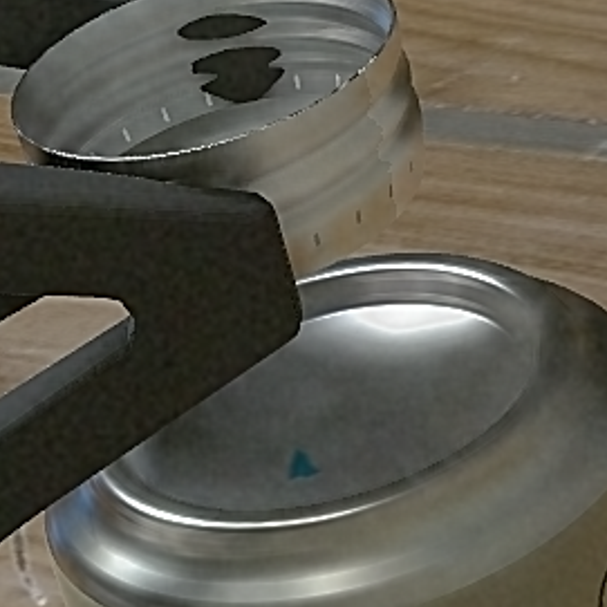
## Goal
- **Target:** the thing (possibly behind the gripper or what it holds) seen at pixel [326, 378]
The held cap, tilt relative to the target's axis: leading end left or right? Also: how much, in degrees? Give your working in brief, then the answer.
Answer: Leading end at (246, 206)
10 mm back along its center line: (220, 119)
If it were straight, that would be at (220, 118)
The difference has a component of 0.0 px right
At about 10.2 px/mm, that's 0.0 / 10.2 = 0.0 mm
Its top leans asin(0.0 / 10) = 0° that way
So: 0°

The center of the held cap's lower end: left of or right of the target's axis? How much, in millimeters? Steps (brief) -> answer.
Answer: Leading end at (246, 206), target at (326, 378)
Gap along the axis ≈ 21.8 mm
Pushed straight in, it lands at (301, 387)
Its miss has a component of 26.9 px left
Scale that way ≈ 9.63 px/mm
Offset = 26.9 / 9.63 = 2.8 mm
So: 2.8 mm left

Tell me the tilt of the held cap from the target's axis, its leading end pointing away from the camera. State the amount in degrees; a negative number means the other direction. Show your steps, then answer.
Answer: If it were straight, the held cap would be seen about 64° from end-on
It's seen about 63° from end-on
Its top leans 64 - 63 = 1° towards the camera, so its leading end points away from the camera
So: +1

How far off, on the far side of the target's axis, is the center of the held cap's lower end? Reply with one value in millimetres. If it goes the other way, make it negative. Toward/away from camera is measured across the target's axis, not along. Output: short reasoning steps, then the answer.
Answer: Leading end at (246, 206), target at (326, 378)
Gap along the axis ≈ 21.8 mm
Pushed straight in, it lands at (301, 387)
Its miss has a component of 1.5 px towards the camera
Scale that way ≈ 4.82 px/mm
Offset = 1.5 / 4.82 = 0.3 mm
So: -0.3
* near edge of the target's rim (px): (360, 488)
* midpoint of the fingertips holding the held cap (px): (294, 163)
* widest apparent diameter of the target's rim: 428 px
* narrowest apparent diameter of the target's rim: 214 px
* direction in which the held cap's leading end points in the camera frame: [0.23, 0.83, 0.51]
